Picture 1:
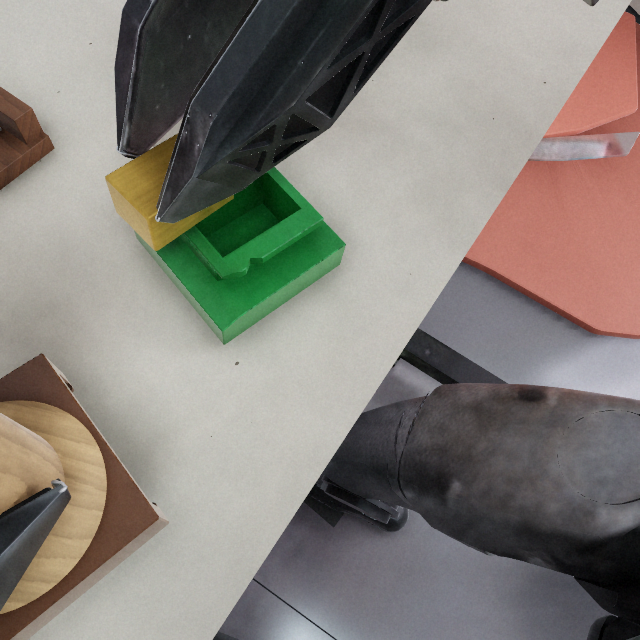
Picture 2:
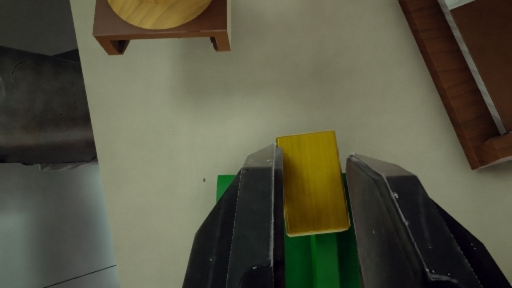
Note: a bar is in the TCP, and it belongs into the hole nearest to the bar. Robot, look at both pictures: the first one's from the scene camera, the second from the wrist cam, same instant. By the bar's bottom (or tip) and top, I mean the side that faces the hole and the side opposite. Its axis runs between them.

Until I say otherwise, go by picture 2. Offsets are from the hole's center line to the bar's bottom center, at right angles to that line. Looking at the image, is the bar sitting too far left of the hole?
No
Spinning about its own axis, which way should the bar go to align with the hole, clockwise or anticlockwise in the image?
It should go clockwise.
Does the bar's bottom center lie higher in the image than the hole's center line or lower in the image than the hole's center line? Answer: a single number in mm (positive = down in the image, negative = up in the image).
-16.4
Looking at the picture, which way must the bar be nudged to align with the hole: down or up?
Down
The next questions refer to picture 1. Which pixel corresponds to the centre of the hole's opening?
[244, 211]
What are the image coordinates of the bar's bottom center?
[177, 205]
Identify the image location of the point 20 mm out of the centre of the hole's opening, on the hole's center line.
[243, 162]
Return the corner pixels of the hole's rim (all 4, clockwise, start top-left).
[184, 213], [263, 168], [302, 208], [222, 258]
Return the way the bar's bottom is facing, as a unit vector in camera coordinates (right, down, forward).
[-0.15, 0.41, 0.90]
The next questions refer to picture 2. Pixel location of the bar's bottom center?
[308, 188]
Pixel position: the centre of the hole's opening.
[286, 247]
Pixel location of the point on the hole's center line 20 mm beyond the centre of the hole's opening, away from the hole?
[288, 245]
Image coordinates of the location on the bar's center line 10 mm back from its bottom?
[310, 183]
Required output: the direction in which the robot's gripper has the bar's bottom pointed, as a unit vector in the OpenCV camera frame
[0.07, 0.25, 0.97]
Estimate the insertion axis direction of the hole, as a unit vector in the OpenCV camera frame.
[0.05, 0.27, 0.96]
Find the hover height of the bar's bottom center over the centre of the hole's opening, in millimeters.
8.1
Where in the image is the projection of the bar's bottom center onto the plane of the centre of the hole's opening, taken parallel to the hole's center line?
[306, 192]
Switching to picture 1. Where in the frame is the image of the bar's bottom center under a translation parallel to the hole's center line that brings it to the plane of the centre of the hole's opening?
[180, 223]
